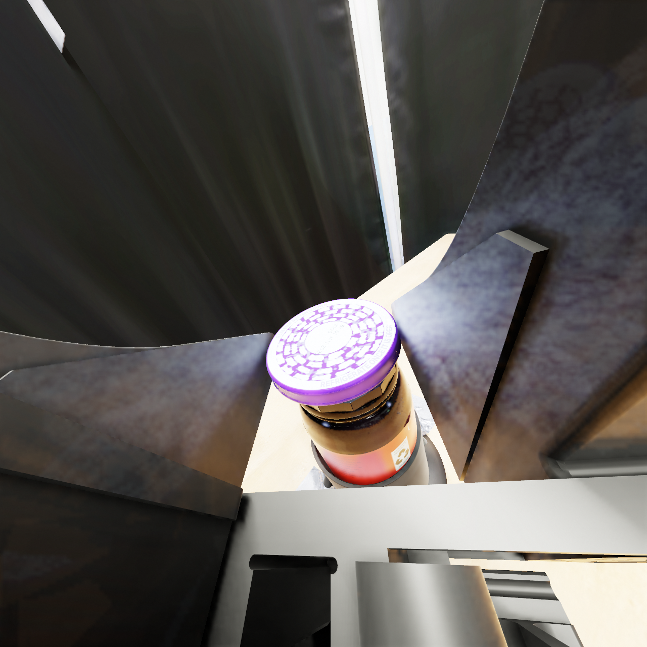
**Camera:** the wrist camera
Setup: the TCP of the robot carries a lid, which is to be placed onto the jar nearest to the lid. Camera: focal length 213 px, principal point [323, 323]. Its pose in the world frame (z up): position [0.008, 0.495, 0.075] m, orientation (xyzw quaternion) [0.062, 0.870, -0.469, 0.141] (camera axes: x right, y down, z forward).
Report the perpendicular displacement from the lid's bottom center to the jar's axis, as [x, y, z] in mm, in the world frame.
[-0.2, -5.4, 0.0]
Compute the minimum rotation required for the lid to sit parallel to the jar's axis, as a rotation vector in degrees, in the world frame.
[3, 1, 0]
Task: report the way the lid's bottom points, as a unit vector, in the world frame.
[0.01, -0.04, -1.00]
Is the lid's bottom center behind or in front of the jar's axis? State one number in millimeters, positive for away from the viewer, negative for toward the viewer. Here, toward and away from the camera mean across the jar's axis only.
-5.2
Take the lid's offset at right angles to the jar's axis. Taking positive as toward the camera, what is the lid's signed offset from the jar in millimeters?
+5.2 mm
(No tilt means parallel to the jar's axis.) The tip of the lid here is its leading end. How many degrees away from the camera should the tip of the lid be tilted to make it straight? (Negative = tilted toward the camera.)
-3°
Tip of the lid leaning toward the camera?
No
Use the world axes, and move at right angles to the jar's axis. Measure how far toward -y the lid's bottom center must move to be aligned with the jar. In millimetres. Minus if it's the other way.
5.4
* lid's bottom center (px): [331, 346]
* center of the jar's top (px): [338, 358]
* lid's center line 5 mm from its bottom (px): [329, 339]
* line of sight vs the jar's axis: 49 deg
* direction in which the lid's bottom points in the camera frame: [0.30, 0.77, 0.56]
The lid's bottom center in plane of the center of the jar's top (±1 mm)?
no
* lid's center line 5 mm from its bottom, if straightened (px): [329, 339]
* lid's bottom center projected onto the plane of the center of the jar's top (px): [338, 365]
